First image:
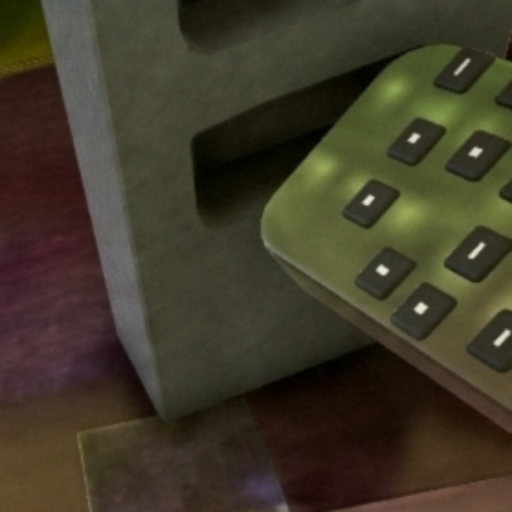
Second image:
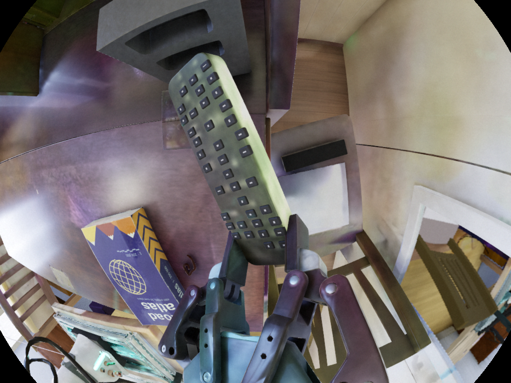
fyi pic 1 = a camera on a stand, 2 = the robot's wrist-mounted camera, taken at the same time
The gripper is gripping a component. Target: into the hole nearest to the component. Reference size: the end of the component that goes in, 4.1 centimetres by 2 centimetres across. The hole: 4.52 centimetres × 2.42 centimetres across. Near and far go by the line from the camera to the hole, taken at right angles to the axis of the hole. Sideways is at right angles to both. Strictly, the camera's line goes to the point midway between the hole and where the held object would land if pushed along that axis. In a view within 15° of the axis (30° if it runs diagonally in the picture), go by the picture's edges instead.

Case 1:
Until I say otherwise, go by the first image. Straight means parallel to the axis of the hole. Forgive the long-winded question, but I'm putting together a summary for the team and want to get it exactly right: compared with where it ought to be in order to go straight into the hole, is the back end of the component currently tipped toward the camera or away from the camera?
Away
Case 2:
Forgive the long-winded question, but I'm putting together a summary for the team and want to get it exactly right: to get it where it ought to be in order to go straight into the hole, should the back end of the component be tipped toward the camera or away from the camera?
Toward
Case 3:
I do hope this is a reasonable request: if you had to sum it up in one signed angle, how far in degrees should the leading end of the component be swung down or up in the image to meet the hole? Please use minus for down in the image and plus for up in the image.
+12°
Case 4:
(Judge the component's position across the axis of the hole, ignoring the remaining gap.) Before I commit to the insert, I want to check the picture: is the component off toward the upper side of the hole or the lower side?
It's off toward the upper side in the picture.
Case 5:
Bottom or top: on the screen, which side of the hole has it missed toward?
top
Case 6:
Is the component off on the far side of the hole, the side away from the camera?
No
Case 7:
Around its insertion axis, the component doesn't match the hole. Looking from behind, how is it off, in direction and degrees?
Counter-clockwise by 28°
